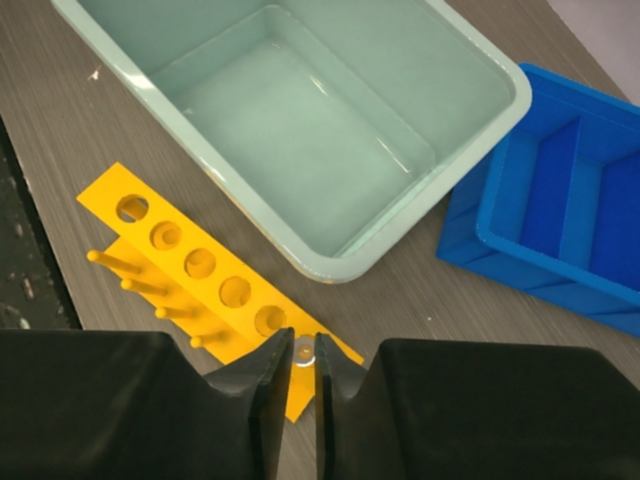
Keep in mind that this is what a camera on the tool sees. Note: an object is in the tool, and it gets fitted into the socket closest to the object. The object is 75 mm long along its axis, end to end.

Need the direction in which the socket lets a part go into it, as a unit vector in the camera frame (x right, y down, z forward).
[-0.11, 0.25, 0.96]
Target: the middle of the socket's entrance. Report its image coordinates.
[307, 350]
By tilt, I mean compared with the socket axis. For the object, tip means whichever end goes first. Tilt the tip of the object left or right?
Left
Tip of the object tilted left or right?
Right
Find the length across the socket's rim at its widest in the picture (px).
34 px
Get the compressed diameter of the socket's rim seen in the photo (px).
32 px
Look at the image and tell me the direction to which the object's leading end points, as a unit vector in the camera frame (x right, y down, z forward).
[-0.03, 0.34, 0.94]
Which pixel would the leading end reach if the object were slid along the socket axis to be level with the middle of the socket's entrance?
[304, 350]
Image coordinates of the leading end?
[305, 351]
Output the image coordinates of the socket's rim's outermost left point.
[291, 350]
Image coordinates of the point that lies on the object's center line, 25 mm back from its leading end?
[304, 351]
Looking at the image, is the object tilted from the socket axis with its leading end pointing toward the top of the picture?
no
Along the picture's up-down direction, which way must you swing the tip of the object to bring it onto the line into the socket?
Upward
